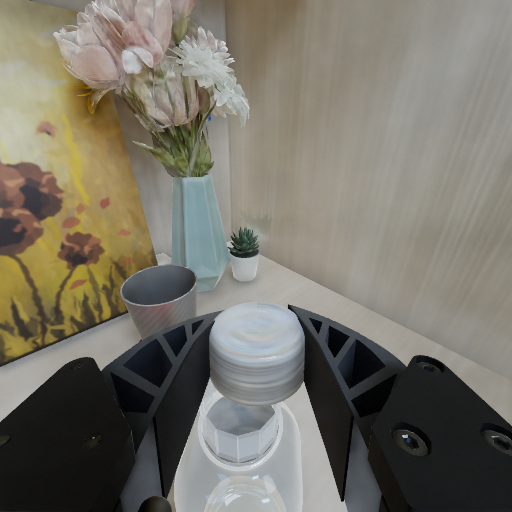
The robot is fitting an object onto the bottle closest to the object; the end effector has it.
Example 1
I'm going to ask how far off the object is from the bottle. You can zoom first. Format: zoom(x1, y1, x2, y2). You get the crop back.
zoom(150, 320, 330, 500)
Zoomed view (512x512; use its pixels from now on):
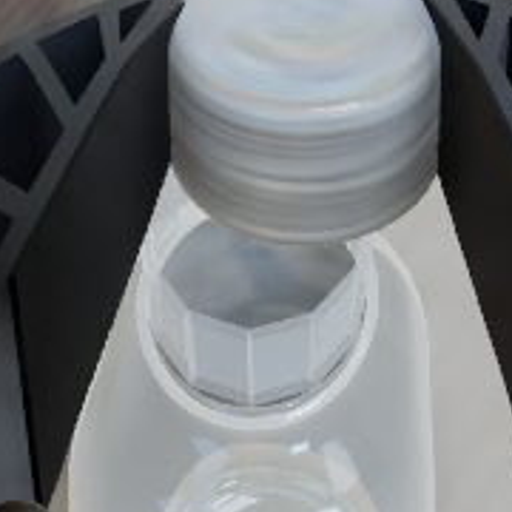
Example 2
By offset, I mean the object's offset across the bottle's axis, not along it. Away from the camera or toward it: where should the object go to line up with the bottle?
Toward it
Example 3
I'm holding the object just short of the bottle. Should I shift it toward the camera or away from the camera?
I should shift it toward the camera.
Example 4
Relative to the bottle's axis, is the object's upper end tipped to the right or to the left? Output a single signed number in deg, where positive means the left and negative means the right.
+1
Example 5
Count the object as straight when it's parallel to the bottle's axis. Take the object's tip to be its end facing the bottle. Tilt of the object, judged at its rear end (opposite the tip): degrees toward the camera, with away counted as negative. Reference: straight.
-9°
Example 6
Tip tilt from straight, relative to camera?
9° toward the camera.
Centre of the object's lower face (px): [305, 128]
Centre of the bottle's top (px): [256, 210]
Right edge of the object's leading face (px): [440, 125]
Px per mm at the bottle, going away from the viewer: 6.4
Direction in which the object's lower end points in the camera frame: [0.01, 0.94, 0.33]
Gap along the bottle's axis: 9.8 mm
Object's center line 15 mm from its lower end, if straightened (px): [307, 57]
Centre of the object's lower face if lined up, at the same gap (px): [255, 167]
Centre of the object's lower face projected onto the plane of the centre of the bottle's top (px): [304, 170]
